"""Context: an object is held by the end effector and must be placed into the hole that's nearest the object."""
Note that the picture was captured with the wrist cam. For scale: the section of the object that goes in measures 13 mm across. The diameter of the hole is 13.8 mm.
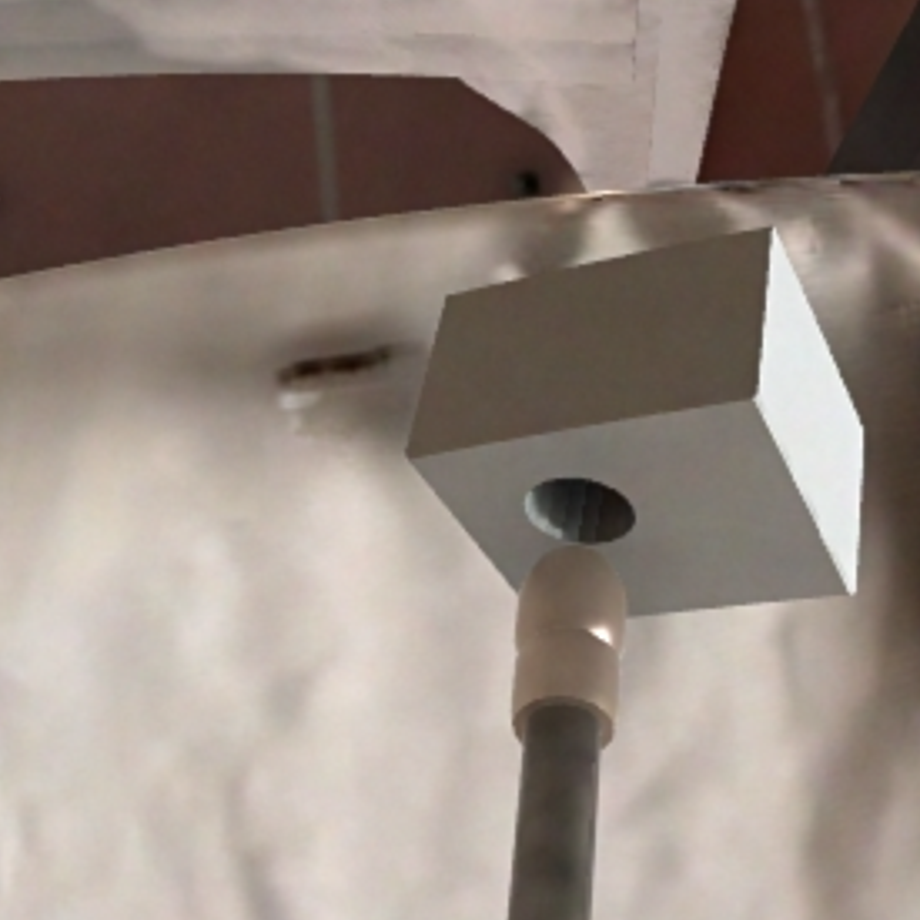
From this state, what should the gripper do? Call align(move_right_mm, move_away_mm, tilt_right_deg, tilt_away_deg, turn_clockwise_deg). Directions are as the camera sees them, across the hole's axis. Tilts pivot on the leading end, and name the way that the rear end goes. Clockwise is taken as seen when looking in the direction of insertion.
align(-0.5, -2.9, -4, 11, 0)
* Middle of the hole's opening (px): (579, 511)
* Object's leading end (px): (574, 568)
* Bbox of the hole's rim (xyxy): [525, 477, 635, 544]
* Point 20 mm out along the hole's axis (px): (556, 646)
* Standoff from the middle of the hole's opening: 7 mm
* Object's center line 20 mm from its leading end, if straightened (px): (550, 707)
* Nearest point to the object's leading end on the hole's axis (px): (572, 554)
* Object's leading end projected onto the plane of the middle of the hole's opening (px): (581, 525)
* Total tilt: 12°
